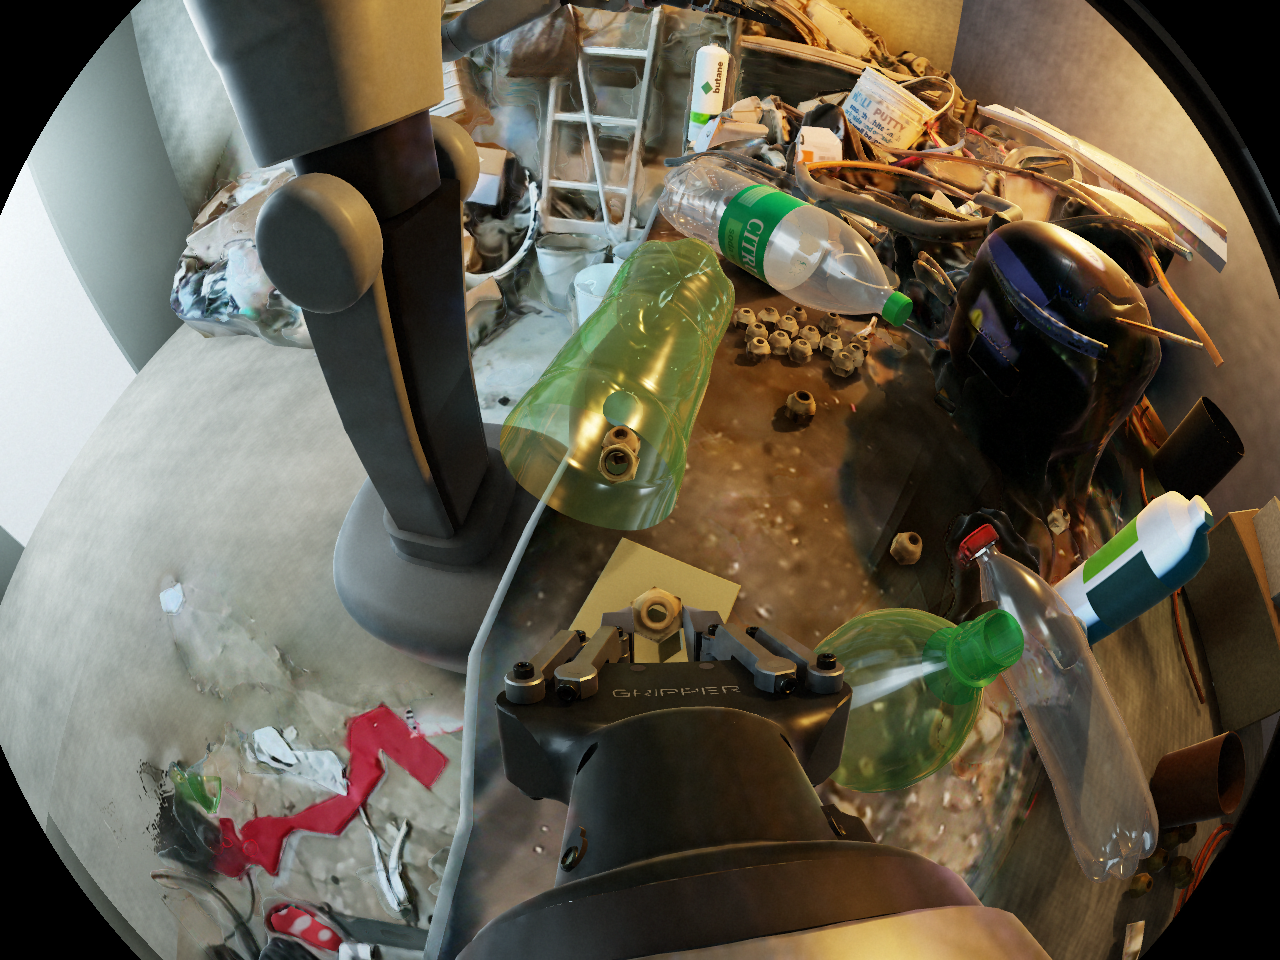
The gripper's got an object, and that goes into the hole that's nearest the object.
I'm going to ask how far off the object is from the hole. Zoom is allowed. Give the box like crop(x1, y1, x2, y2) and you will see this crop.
crop(590, 560, 710, 680)
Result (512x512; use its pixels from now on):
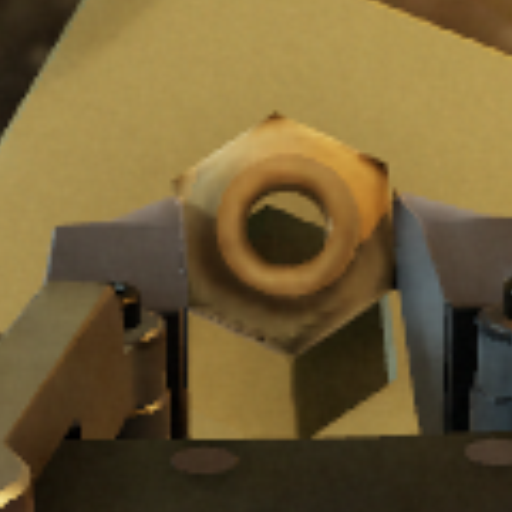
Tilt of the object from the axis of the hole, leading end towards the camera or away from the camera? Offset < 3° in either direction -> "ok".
away
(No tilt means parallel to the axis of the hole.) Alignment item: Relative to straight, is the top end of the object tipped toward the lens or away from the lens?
The top end is tipped 14.3° toward the lens.
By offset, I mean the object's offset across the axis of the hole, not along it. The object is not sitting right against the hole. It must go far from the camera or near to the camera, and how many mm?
Near to the camera, by 2.4 mm.
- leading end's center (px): (281,243)
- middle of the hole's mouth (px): (277,325)
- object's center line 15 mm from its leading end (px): (287,228)
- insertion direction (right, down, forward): [0.00, 0.60, 0.80]
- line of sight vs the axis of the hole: 18.4°
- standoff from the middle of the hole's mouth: 2.36 cm
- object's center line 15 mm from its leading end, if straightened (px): (285,195)
